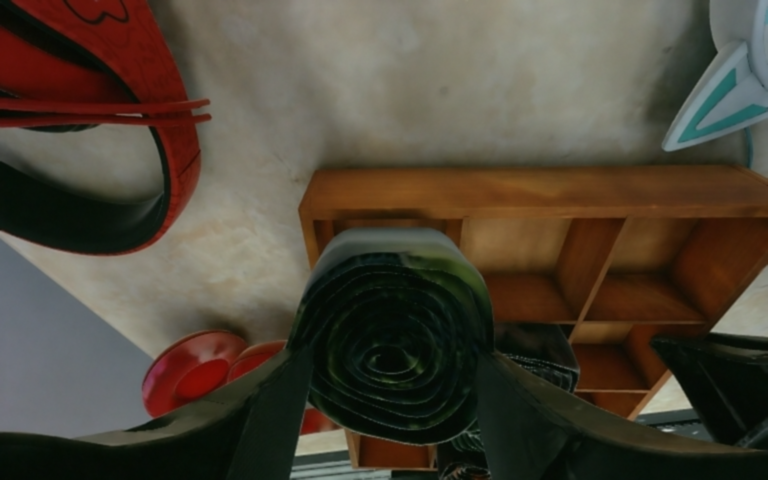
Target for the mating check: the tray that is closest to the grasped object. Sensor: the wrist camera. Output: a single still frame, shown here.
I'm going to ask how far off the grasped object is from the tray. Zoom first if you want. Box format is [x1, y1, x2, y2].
[230, 80, 630, 480]
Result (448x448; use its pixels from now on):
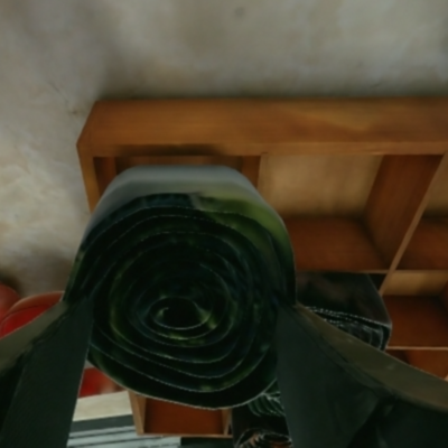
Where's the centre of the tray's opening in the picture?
[177, 219]
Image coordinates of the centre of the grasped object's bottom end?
[180, 240]
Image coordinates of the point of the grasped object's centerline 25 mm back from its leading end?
[179, 263]
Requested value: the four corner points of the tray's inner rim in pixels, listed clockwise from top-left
[91, 156], [261, 155], [246, 269], [112, 268]
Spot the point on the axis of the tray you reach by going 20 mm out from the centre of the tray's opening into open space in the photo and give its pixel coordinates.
[177, 246]
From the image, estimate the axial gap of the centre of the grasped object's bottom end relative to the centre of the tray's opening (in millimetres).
16.4
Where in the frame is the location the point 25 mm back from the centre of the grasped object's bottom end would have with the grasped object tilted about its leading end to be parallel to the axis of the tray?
[179, 280]
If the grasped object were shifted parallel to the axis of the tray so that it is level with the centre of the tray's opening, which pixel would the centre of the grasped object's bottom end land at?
[180, 218]
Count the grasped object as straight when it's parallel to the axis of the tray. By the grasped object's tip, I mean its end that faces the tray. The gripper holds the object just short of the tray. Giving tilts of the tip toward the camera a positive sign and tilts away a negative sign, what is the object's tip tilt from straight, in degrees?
-22°
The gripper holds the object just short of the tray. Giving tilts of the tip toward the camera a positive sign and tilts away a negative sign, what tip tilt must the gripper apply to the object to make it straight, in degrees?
+22°
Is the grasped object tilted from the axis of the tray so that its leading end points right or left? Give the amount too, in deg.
1 degree right
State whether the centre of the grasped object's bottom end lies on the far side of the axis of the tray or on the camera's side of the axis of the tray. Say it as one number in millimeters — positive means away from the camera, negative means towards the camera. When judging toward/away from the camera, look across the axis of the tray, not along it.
-0.8
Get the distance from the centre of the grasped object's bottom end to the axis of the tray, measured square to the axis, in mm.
1.8
